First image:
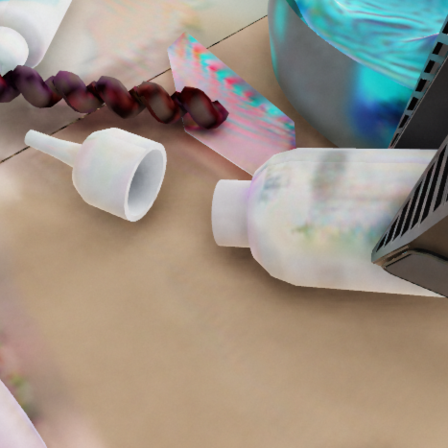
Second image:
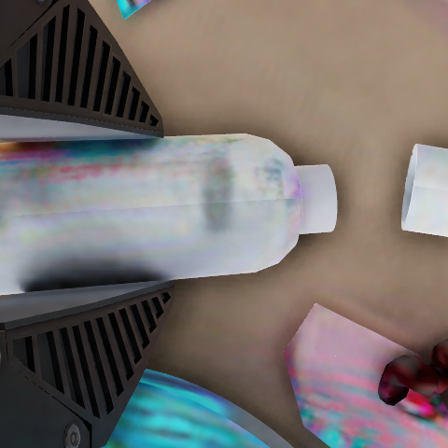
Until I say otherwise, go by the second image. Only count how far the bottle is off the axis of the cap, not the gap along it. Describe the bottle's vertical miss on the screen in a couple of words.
Too far down
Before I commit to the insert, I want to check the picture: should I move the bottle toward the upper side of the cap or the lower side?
Move it toward the upper side in the picture.
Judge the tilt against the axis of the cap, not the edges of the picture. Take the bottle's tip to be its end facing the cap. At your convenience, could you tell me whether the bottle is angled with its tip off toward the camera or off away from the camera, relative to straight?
Away
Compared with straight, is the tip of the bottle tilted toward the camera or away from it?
The tip is tilted 13° away from the camera.
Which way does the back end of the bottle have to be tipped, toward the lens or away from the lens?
Away from the lens
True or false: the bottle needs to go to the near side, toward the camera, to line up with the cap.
True
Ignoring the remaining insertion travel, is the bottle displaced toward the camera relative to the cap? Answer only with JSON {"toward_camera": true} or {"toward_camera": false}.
{"toward_camera": false}
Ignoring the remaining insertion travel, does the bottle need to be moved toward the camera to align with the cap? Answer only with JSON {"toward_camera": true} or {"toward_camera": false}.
{"toward_camera": true}
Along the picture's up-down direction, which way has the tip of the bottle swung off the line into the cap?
Upward
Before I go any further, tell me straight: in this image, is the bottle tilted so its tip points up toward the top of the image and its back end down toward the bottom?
Yes
